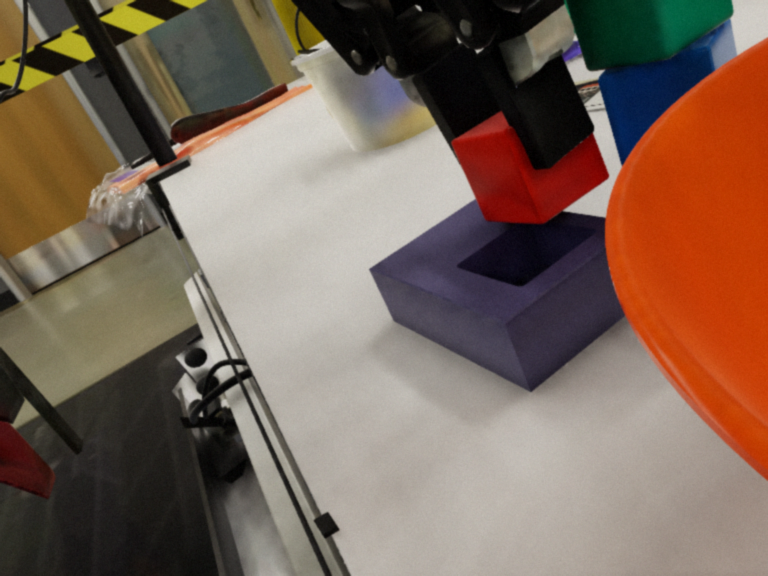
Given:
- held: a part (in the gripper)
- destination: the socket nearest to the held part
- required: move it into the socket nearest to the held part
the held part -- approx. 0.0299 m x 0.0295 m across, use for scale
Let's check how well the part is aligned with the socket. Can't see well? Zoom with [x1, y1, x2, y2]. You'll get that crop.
[360, 40, 700, 380]
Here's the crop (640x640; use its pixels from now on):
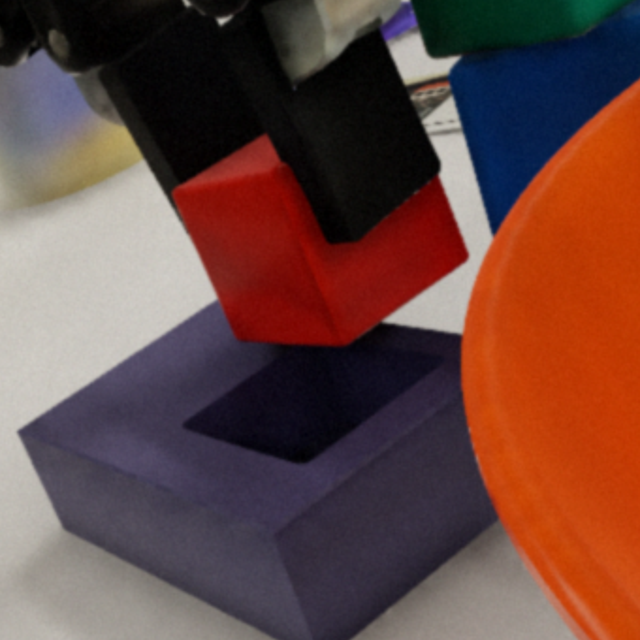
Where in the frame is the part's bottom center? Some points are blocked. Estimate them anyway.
(349, 303)
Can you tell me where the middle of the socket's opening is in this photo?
(308, 393)
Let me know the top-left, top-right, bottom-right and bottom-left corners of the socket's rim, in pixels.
(177, 426), (312, 333), (450, 357), (302, 466)
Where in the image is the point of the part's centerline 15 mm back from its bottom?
(316, 223)
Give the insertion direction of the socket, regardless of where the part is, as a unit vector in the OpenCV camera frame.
[0.39, 0.82, 0.42]
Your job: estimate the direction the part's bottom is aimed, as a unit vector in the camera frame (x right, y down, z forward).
[0.44, 0.84, 0.33]
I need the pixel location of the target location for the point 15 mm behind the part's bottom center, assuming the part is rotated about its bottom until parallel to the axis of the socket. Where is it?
(323, 223)
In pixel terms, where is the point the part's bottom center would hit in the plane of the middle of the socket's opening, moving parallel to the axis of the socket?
(356, 325)
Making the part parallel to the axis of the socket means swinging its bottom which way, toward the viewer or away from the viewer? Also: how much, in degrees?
Away, 5°
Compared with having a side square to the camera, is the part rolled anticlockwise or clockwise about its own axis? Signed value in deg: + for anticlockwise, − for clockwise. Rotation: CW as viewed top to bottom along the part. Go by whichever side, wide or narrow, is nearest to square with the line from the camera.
35
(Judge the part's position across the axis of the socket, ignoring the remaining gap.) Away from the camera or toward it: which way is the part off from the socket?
away
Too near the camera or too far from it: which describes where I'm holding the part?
Too far from it.
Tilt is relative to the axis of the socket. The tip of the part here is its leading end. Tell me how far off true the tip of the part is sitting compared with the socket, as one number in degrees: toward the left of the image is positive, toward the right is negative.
-4°
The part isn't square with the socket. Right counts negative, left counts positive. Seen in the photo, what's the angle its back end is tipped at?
4°
